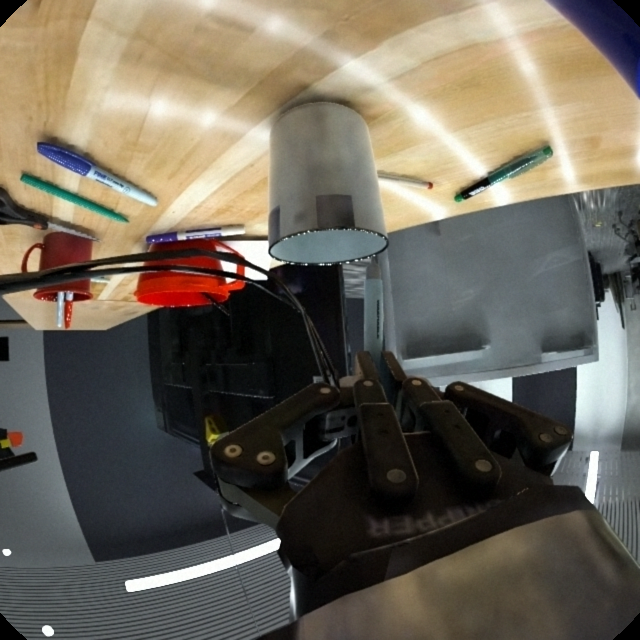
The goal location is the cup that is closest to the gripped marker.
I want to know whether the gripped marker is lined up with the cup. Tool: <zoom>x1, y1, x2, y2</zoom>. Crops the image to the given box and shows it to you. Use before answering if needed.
<zoom>160, 40, 540, 420</zoom>
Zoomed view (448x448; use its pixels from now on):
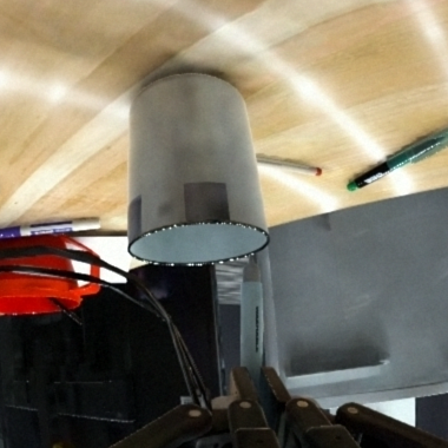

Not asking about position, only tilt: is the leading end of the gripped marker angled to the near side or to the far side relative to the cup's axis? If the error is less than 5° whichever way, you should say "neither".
neither

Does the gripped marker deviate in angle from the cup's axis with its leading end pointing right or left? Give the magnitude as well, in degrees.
5° right
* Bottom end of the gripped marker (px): (250, 255)
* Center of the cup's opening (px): (198, 247)
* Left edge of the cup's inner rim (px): (132, 255)
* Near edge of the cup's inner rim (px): (190, 224)
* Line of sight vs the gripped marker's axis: 72°
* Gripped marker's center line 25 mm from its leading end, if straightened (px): (255, 304)
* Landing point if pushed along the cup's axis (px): (249, 242)
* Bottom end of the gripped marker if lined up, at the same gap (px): (199, 260)
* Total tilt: 6°
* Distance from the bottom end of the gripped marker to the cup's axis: 26.1 mm
